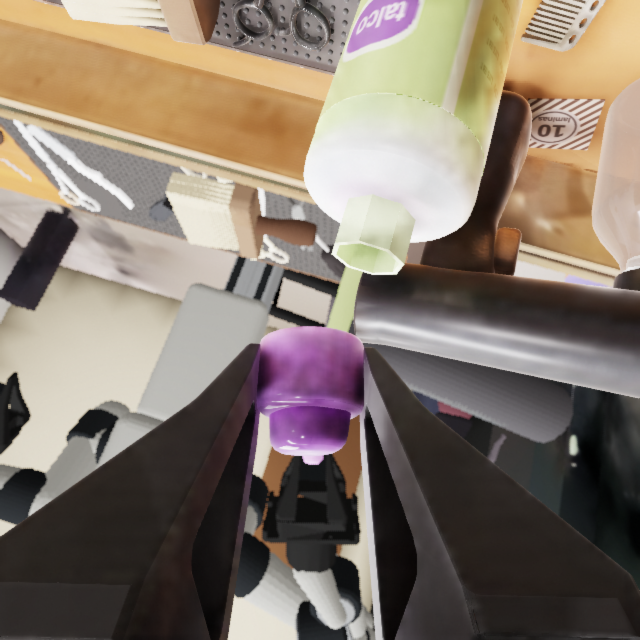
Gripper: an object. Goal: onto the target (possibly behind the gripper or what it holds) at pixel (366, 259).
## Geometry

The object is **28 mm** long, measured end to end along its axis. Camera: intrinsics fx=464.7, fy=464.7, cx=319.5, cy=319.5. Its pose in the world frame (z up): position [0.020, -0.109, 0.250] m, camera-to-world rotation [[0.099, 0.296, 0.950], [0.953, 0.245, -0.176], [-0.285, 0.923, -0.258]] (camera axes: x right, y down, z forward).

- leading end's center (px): (311,344)
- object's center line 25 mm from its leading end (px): (309,441)
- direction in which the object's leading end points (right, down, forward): [0.01, -0.92, 0.39]
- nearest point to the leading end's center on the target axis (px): (337,357)
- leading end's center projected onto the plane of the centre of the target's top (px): (343,241)
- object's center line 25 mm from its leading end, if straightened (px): (282,438)
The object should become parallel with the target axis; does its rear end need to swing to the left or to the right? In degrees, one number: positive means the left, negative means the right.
15.3
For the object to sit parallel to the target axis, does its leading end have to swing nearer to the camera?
yes
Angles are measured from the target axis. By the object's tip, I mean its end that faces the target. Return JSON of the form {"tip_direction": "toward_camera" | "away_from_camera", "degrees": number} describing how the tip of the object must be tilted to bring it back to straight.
{"tip_direction": "toward_camera", "degrees": 8.7}
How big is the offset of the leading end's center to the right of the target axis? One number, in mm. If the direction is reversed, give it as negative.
-7.9
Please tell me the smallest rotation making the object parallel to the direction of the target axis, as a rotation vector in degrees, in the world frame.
[16, 6, 0]
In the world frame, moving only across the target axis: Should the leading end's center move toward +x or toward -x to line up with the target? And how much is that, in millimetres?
+x, 8.2 mm
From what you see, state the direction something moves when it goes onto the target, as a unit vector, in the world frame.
[0.00, 0.00, -1.00]
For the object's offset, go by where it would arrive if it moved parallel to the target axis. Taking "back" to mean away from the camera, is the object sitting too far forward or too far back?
too far forward
